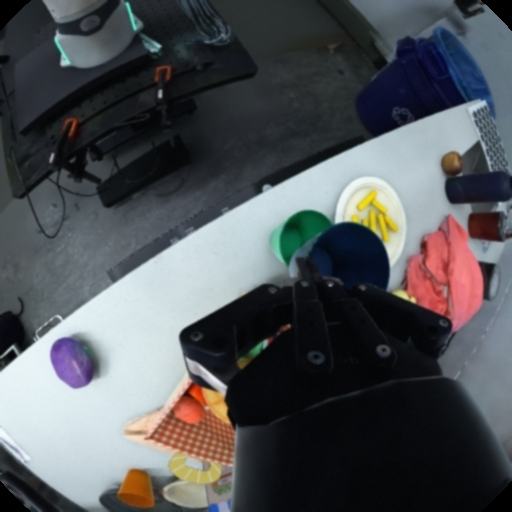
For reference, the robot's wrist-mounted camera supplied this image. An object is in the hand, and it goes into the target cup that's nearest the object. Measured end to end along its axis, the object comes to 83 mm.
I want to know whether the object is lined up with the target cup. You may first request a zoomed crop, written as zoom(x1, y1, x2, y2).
zoom(180, 170, 390, 380)
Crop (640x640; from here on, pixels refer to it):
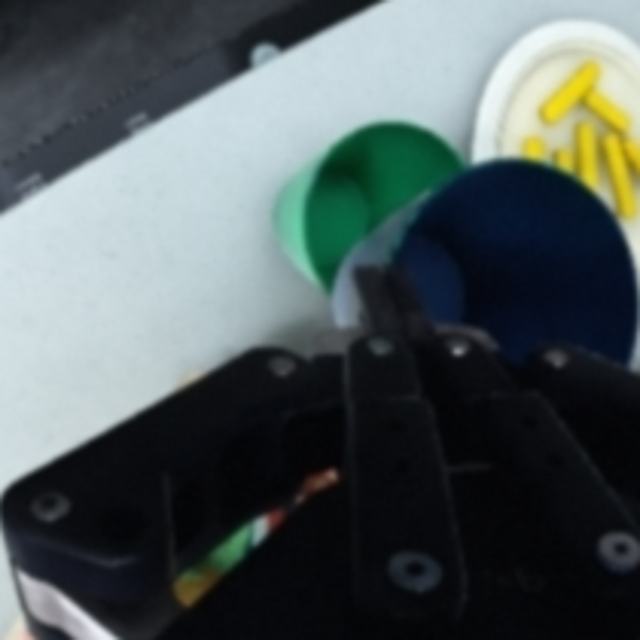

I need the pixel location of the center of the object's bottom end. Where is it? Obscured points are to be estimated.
(401, 299)

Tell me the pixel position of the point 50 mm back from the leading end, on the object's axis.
(464, 307)

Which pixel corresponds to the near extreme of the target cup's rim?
(307, 204)

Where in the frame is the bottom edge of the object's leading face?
(389, 370)

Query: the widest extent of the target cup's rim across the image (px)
194 px

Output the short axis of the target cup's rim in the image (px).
171 px

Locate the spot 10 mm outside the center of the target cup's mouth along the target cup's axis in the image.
(410, 223)

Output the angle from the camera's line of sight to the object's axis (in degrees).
22°

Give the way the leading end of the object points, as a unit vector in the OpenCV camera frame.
[-0.15, 0.00, 0.99]

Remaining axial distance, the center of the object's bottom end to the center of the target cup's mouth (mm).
Hard to tell at this size: roughly 3 to 32 mm. A closer look would settle it.

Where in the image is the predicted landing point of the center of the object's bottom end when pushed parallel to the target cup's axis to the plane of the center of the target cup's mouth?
(373, 291)

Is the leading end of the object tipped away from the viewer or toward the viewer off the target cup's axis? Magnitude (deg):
away, 6°

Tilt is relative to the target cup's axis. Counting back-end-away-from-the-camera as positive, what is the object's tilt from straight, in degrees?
-6 degrees

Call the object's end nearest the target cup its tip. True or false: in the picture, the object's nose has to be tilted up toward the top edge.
True

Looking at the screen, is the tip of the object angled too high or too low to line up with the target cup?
Too low

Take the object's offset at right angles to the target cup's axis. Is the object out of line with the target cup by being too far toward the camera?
Yes

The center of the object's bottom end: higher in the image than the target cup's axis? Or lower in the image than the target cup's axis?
lower

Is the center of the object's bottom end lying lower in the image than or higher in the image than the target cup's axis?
lower
